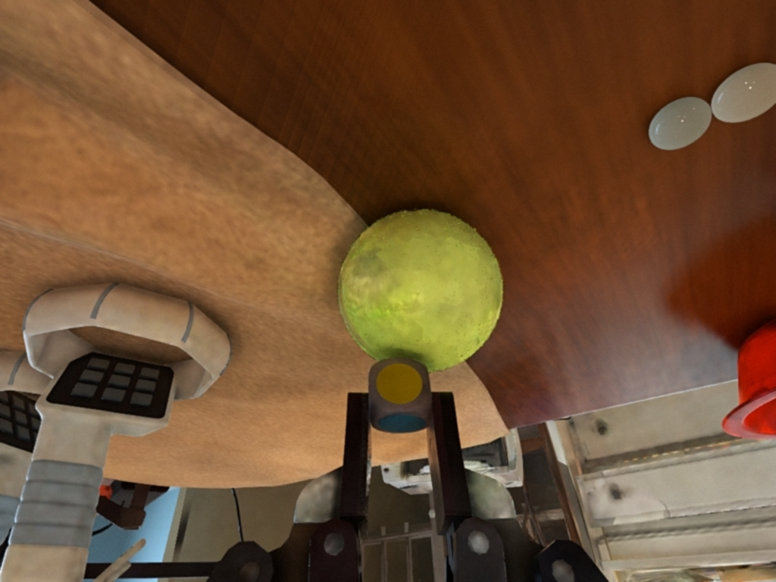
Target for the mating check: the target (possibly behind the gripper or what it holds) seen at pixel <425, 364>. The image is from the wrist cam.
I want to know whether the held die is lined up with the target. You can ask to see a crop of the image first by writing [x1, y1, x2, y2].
[350, 350, 510, 510]
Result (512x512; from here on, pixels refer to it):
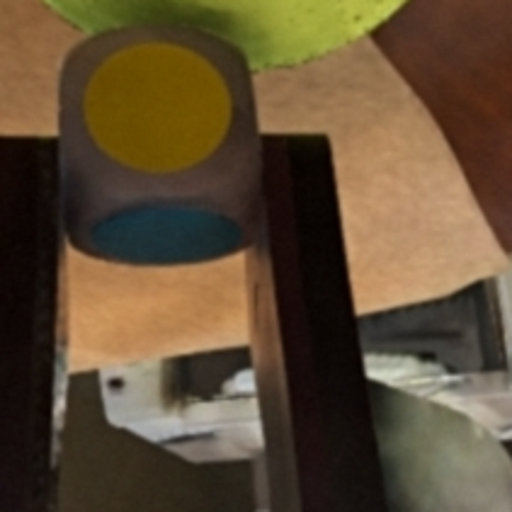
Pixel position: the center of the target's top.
(240, 45)
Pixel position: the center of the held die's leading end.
(152, 64)
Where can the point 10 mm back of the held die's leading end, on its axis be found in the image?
(156, 150)
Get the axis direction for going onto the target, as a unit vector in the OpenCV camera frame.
[-0.03, -0.80, 0.59]
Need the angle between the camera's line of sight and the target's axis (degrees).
64°
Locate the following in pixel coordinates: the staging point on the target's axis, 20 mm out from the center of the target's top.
(256, 222)
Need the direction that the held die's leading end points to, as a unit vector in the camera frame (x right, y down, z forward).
[-0.02, -0.77, 0.63]
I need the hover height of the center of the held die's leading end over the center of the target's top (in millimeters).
3 mm
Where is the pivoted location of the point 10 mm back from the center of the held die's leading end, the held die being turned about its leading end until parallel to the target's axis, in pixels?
(157, 152)
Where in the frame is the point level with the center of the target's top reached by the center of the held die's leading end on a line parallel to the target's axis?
(151, 42)
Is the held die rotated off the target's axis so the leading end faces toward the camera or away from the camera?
away
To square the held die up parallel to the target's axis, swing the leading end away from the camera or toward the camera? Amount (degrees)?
toward, 3°
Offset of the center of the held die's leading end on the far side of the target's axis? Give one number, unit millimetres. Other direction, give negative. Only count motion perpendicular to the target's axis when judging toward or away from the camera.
-2
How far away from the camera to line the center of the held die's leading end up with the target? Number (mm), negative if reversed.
2
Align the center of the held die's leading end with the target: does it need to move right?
yes
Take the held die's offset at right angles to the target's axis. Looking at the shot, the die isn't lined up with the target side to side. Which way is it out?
Left
